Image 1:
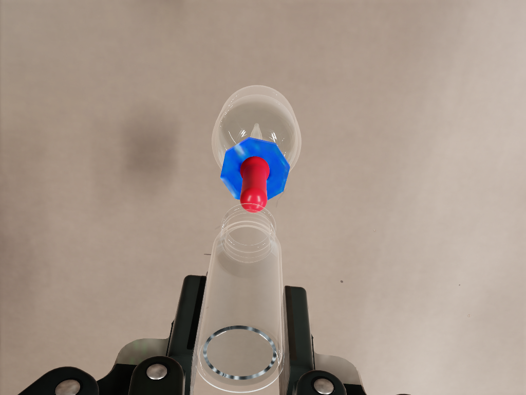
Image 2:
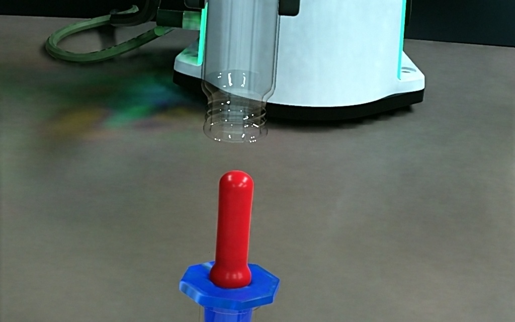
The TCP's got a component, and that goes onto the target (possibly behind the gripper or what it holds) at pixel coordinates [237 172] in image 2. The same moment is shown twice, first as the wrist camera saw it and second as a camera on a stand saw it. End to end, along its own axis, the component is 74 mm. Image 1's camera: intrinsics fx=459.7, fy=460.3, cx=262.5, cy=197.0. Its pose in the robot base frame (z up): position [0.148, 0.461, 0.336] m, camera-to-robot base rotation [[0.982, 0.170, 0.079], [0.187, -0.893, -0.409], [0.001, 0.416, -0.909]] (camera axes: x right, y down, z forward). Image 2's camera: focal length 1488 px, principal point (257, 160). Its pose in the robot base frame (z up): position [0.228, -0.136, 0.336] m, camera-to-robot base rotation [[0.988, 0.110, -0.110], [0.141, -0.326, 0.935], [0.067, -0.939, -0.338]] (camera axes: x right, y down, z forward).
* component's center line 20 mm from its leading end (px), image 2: (238, 81)
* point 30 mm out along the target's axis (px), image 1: (251, 237)
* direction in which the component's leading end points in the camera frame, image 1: [0.01, -0.47, 0.88]
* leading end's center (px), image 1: (248, 226)
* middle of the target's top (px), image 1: (253, 204)
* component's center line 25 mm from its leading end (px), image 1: (246, 261)
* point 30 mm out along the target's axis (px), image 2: (242, 94)

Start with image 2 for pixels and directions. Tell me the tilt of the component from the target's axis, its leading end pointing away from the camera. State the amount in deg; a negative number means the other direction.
3

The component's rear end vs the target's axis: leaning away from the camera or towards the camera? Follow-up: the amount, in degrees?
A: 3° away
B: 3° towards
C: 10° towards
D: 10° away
B
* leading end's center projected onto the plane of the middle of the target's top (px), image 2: (232, 174)
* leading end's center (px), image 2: (235, 133)
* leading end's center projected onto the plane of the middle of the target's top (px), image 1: (249, 209)

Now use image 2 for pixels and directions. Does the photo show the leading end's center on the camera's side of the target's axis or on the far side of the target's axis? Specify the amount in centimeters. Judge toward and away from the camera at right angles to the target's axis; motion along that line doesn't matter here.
0.29 cm to the camera's side

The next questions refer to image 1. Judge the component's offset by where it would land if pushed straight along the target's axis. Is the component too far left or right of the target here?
left
